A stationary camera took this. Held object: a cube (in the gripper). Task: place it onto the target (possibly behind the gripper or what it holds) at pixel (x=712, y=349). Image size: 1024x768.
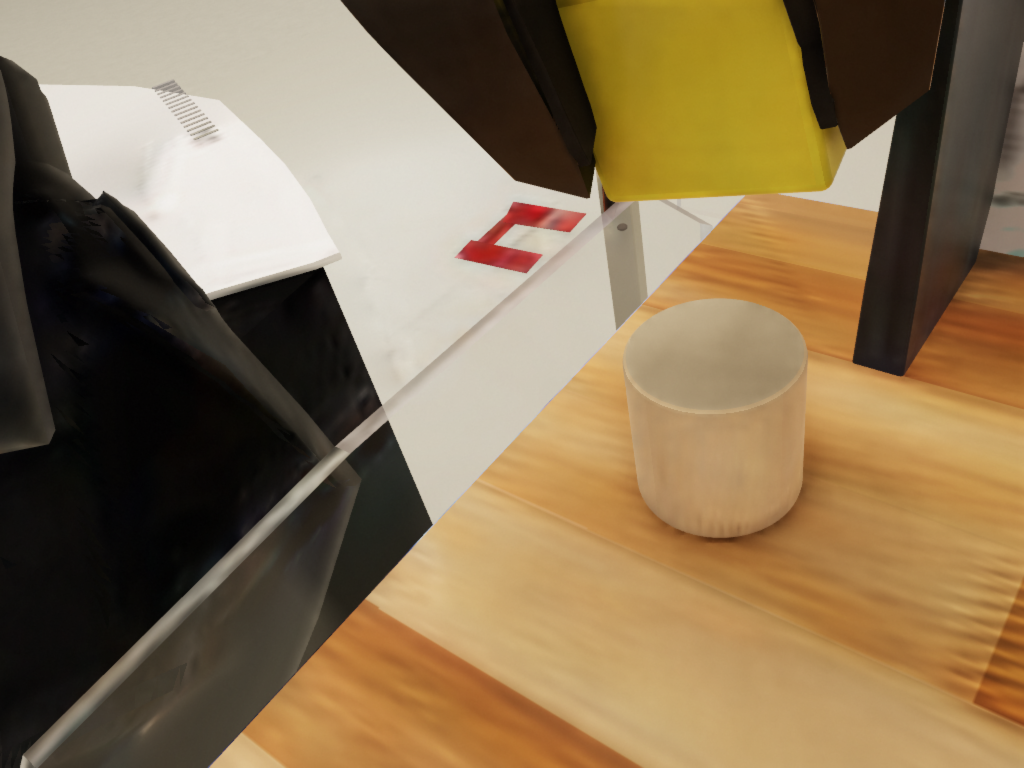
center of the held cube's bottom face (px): (747, 132)
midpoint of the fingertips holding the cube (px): (717, 105)
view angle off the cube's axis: 61°
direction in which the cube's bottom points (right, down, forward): [0.39, 0.69, 0.62]
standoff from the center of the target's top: 37.0 mm
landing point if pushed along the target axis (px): (750, 350)
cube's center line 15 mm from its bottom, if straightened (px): (746, 16)
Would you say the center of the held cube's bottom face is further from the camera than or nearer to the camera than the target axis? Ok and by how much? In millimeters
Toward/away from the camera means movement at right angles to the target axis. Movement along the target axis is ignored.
nearer, 0.6 mm
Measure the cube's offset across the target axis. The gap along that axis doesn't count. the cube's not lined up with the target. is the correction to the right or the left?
to the left
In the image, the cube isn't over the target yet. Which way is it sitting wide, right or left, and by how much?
Right, 5.7 mm
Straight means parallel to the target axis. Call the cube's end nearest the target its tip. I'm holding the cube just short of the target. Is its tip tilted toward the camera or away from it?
Away from the camera.
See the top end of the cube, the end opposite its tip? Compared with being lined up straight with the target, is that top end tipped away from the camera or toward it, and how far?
Toward the camera, 3 degrees.
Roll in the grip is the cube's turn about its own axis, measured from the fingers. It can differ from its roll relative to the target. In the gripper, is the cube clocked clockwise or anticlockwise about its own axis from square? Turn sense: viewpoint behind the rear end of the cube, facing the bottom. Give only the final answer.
clockwise
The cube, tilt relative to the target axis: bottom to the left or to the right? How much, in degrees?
right, 12°
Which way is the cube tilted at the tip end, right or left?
Right
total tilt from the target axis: 13°
